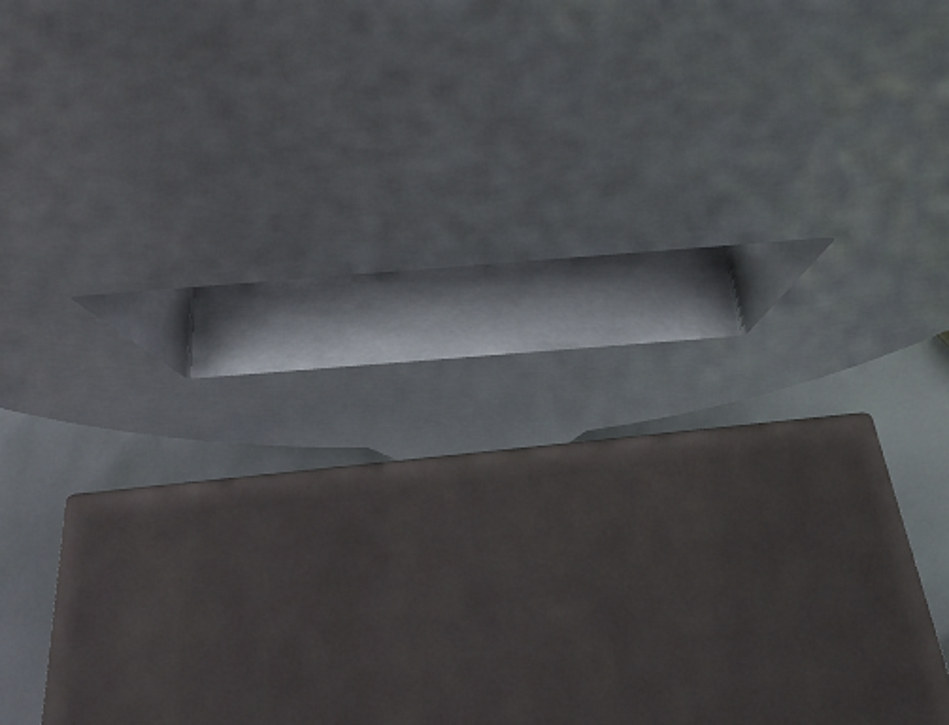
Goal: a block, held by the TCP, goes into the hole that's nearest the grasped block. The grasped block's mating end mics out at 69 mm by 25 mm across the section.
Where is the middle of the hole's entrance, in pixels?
(460, 319)
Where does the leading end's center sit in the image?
(474, 479)
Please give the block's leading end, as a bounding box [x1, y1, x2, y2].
[62, 409, 874, 530]
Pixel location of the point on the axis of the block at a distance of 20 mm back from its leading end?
(494, 697)
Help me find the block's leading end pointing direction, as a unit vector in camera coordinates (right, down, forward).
[-0.09, -0.93, 0.35]
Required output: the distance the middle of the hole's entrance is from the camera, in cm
7.7 cm
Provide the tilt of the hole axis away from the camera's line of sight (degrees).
68°
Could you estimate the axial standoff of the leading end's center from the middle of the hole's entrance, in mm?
17.1 mm
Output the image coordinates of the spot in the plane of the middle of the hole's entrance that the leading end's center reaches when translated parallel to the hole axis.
(463, 321)
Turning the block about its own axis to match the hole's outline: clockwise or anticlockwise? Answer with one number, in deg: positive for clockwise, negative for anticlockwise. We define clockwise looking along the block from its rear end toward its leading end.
+1
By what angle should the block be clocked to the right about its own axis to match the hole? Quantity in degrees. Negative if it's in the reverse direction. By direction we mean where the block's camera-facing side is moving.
+1
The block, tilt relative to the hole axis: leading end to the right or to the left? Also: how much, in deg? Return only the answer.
left, 1°
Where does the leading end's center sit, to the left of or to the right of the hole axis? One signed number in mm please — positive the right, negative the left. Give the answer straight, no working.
+0.3
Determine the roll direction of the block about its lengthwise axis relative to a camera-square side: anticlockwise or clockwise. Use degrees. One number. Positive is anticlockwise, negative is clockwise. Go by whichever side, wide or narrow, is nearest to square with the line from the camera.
+2
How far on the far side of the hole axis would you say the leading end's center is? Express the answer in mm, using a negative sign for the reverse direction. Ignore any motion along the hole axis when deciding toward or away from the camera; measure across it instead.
+0.8
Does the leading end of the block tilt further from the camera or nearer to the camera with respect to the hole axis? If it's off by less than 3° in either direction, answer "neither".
neither
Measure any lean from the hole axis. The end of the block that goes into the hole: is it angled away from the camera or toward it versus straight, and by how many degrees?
Away from the camera, 2°
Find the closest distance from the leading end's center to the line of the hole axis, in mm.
0.8 mm
